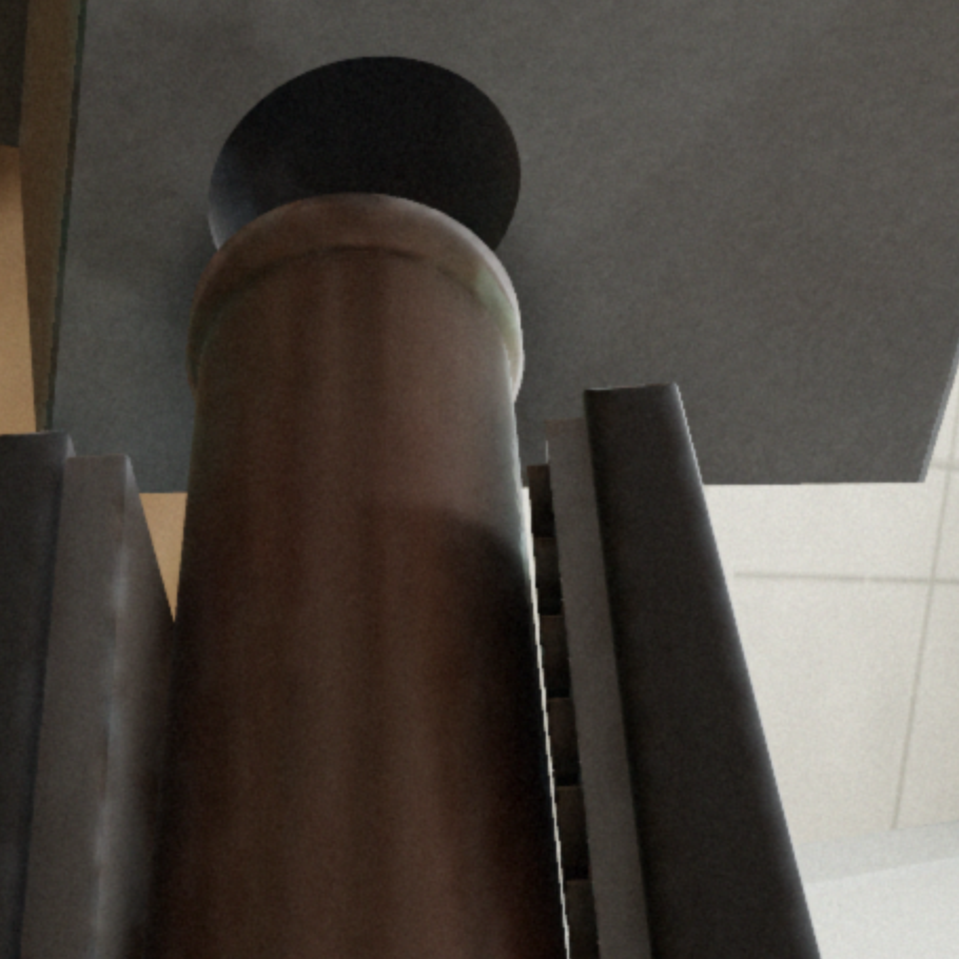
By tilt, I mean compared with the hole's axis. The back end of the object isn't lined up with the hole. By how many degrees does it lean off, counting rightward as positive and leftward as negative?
-9.7°

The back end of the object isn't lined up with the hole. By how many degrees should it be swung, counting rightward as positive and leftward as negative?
+9.7°

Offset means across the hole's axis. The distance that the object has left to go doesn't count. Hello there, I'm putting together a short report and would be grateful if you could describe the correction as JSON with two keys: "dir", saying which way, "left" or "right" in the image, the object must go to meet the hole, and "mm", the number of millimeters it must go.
{"dir": "right", "mm": 3.1}

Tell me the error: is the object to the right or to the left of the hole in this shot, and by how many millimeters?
To the left, 3.1 millimeters

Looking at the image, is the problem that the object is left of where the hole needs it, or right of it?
It's left of it.
